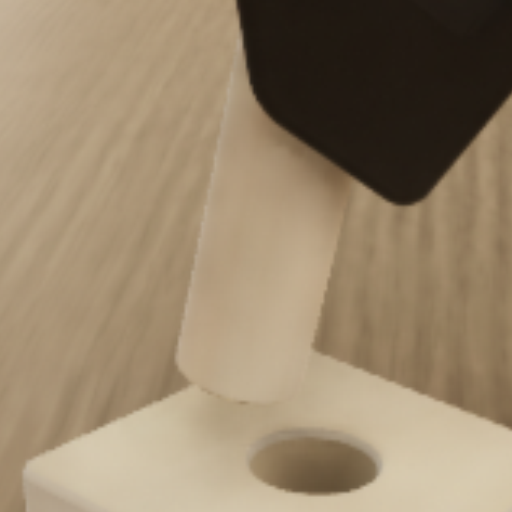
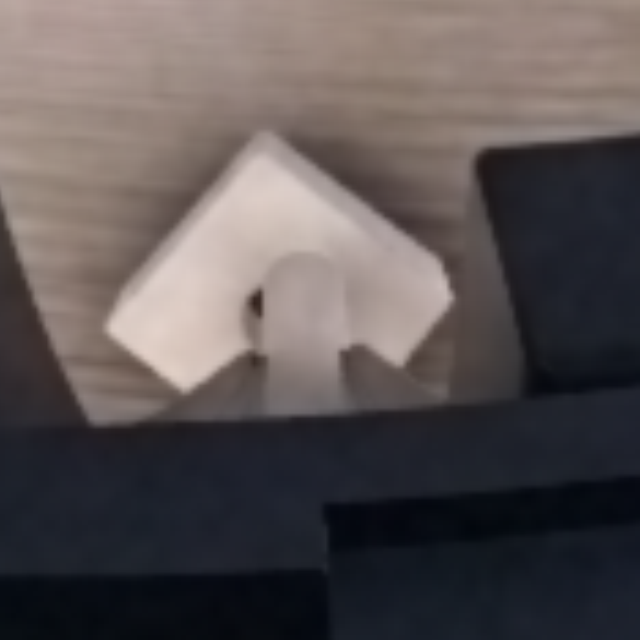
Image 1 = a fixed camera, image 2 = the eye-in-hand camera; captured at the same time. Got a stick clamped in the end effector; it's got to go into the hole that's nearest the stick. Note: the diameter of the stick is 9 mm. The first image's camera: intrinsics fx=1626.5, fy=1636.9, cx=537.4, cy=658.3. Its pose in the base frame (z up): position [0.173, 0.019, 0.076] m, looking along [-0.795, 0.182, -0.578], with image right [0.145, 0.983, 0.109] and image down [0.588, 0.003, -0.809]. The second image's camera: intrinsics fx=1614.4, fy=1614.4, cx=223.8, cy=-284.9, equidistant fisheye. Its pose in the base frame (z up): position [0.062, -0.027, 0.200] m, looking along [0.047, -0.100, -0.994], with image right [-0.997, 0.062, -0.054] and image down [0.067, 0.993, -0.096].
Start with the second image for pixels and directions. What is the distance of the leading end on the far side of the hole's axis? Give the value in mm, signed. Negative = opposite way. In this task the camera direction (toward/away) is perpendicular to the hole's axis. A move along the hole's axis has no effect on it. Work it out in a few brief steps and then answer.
The second image: leading end at (303, 285), hole at (284, 320)
The first image: leading end at (238, 375), hole at (314, 456)
Let g be the gap along the axis, d the offset away from the second image's camera, and s the offset to the right in the second image
s ≈ 2.0 mm
In the second image it looks -4.1 mm out along the axis: 0.28 g + 0.96 d - 0.02 s = -4.1
In the first image it looks 5.4 mm out along the axis: 0.87 g - 0.02 d + 0.48 s = 5.4
Solving: g = 5.0 mm, d = -5.7 mm
Answer: -5.7
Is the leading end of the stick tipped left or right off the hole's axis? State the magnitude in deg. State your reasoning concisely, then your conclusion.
Leading end at (303, 285)
20 mm back along its center line: (305, 370)
If it were straight, that would be at (302, 335)
The difference has a component of 4.9 px right
At about 10.03 px/mm, that's 4.9 / 10.03 = 0.5 mm
Its rear end leans asin(0.5 / 20) = 1° that way, so its leading end points left
Answer: 1° left
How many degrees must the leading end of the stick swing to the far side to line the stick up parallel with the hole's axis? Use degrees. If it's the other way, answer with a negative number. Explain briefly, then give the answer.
If it were straight, the stick would be seen about 15° from end-on
It's seen about 26° from end-on
Its rear end leans 26 - 15 = 11° to the far side, so its leading end points to the near side
Answer: 11
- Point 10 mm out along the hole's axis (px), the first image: (318, 328)
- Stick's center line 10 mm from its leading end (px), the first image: (267, 244)
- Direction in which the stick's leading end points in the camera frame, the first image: [-0.29, 0.80, 0.53]
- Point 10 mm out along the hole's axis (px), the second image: (282, 345)
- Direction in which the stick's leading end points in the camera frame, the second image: [0.04, -0.09, 0.99]
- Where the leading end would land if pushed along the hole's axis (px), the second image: (303, 275)
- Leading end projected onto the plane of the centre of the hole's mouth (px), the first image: (238, 437)
